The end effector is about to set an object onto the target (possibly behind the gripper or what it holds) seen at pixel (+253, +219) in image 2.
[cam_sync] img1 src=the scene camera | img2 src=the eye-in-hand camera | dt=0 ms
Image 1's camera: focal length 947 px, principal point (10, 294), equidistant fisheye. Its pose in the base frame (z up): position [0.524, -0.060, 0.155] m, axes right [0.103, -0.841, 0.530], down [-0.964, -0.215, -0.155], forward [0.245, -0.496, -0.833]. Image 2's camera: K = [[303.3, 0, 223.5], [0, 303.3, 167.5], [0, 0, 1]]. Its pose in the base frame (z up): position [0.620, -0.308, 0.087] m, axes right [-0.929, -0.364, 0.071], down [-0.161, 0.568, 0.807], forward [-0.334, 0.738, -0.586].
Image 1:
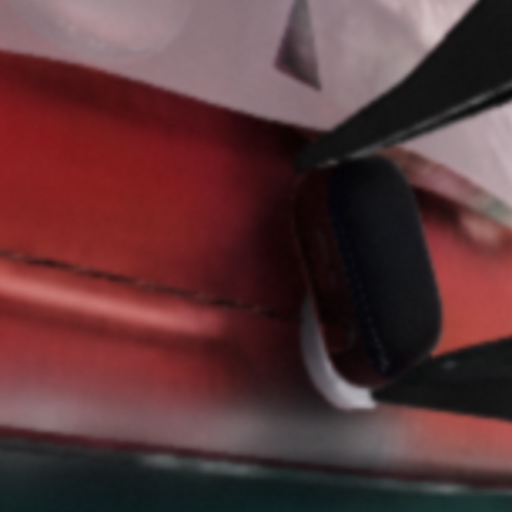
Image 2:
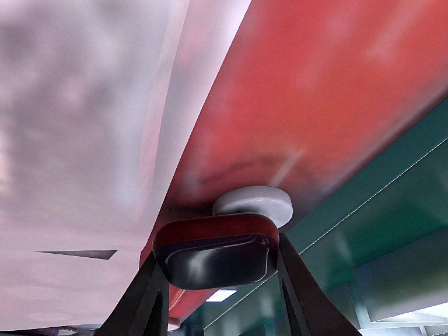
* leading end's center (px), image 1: (346, 272)
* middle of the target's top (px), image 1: (364, 335)
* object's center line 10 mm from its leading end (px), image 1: (389, 262)
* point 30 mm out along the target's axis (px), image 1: (487, 314)
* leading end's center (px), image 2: (217, 239)
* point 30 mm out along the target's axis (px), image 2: (265, 306)
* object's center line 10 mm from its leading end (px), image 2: (219, 264)
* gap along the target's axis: 0.4 cm
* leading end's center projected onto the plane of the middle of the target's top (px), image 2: (217, 230)
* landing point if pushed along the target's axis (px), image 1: (331, 276)
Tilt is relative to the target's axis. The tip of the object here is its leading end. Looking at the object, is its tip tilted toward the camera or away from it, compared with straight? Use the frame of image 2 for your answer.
away
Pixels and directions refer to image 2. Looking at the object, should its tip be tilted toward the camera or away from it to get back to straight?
toward
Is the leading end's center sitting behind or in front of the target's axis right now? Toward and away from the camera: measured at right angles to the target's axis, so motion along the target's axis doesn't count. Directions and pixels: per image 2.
behind
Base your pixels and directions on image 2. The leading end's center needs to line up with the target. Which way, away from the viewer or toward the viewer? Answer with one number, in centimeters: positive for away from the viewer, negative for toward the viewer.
-0.6
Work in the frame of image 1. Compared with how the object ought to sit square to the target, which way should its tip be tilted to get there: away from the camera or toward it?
Away from the camera
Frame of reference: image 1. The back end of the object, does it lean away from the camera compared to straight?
Yes
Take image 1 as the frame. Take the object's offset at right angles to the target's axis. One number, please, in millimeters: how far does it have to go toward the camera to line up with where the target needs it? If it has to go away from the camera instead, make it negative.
-8 mm
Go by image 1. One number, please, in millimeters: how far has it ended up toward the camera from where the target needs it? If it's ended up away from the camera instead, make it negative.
+8 mm
